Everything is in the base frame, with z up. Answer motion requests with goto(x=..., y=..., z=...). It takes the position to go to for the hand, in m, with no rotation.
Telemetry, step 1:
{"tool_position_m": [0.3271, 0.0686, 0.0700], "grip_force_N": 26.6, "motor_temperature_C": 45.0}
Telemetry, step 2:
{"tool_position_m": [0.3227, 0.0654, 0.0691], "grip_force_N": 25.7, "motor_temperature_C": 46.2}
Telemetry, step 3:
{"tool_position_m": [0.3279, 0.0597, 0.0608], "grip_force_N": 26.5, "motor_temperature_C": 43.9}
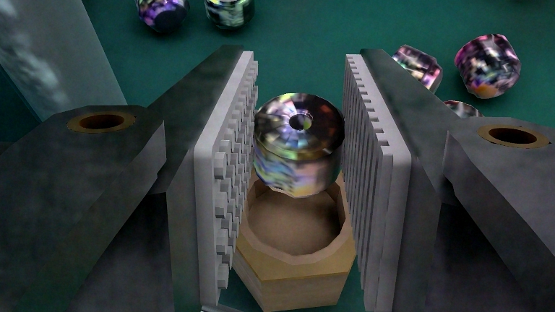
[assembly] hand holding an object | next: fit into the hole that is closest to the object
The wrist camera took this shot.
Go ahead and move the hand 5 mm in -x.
goto(x=0.3229, y=0.0597, z=0.0608)
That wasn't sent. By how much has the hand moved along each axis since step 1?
[0.0008, -0.0089, -0.0092]
